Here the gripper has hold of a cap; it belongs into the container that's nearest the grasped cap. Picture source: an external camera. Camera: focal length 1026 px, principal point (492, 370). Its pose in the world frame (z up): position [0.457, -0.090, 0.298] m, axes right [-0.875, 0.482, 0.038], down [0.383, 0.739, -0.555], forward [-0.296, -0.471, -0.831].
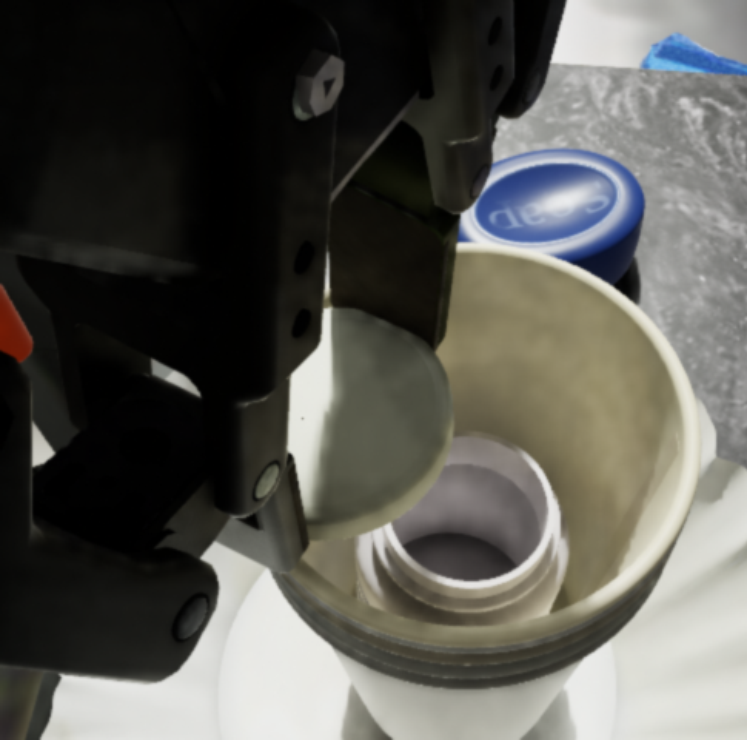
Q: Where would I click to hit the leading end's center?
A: (332, 429)
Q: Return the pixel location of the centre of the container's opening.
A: (471, 416)
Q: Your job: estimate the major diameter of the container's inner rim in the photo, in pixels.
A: 434 px
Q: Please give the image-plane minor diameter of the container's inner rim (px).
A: 371 px
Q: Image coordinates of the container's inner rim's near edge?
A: (494, 626)
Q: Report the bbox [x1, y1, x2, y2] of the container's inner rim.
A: [254, 251, 685, 626]
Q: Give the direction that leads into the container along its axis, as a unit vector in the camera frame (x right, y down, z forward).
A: [-0.04, 0.56, 0.83]
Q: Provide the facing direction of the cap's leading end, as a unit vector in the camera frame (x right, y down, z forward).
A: [0.02, 0.55, 0.83]
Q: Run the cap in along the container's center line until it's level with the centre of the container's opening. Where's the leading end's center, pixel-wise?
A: (333, 438)
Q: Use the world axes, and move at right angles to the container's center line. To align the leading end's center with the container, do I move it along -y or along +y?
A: +y
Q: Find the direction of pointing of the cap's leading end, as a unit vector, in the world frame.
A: [-0.05, 0.02, -1.00]
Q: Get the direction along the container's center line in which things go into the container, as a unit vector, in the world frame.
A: [0.00, 0.00, -1.00]
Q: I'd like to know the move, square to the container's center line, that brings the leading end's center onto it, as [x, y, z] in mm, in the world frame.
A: [-24.2, 7.6, 0.0]
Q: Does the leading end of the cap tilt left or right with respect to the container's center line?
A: right
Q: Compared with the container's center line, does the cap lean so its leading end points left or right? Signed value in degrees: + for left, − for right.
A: -3
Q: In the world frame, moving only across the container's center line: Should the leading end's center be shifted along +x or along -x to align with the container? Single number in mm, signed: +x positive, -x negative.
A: -24
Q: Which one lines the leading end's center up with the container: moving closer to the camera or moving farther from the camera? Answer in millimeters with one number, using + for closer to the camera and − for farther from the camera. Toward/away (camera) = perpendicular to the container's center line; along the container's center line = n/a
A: -2
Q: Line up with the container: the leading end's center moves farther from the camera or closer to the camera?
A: farther
